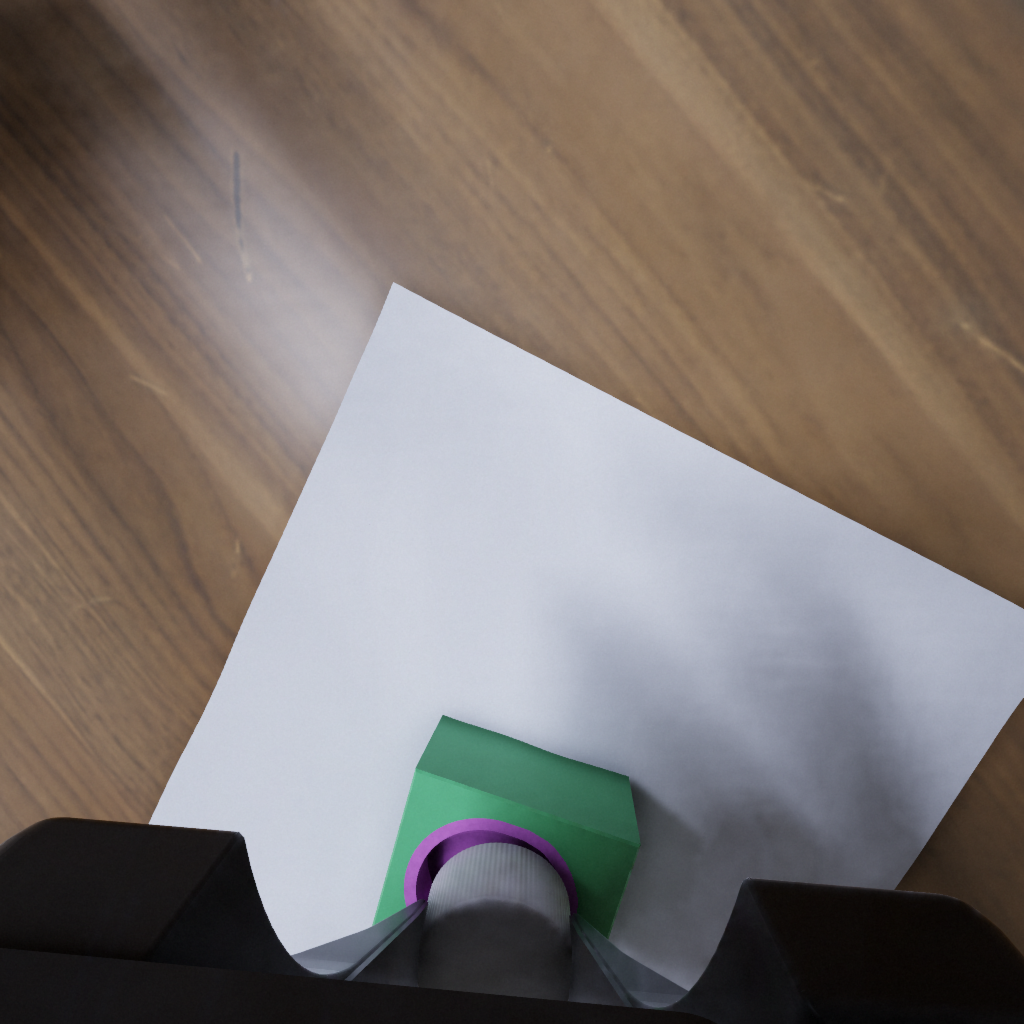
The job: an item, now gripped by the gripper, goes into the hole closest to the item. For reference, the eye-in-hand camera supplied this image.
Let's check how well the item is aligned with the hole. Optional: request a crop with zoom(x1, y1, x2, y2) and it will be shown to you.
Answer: zoom(310, 674, 660, 1024)
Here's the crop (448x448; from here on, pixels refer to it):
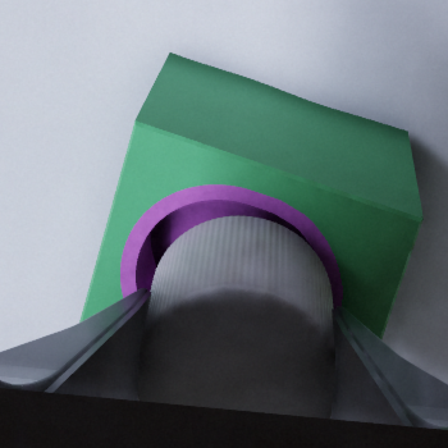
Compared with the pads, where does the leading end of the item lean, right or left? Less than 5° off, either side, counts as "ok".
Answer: ok
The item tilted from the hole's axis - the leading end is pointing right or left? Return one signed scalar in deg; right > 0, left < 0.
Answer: -5
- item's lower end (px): [245, 299]
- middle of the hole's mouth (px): [229, 288]
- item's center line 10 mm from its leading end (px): [242, 344]
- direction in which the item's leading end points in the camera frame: [0.03, -0.11, 0.99]
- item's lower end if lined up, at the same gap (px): [228, 295]
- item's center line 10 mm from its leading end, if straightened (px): [238, 343]
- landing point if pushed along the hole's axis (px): [246, 292]
